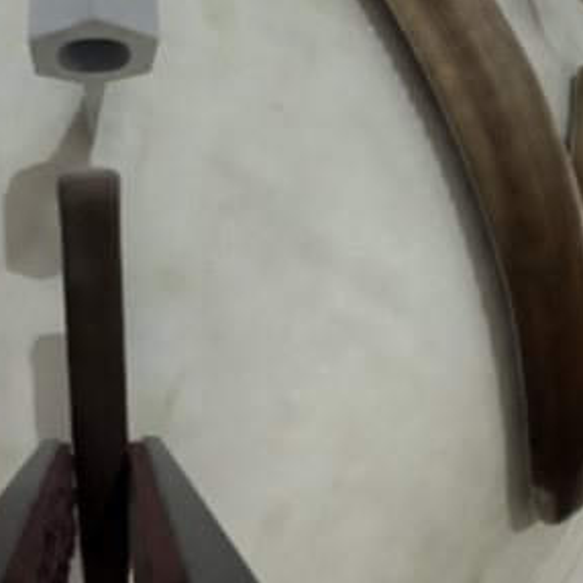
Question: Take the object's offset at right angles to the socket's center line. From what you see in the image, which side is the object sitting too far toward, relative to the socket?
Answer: The left
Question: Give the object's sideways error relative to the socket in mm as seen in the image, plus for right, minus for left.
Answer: -2 mm
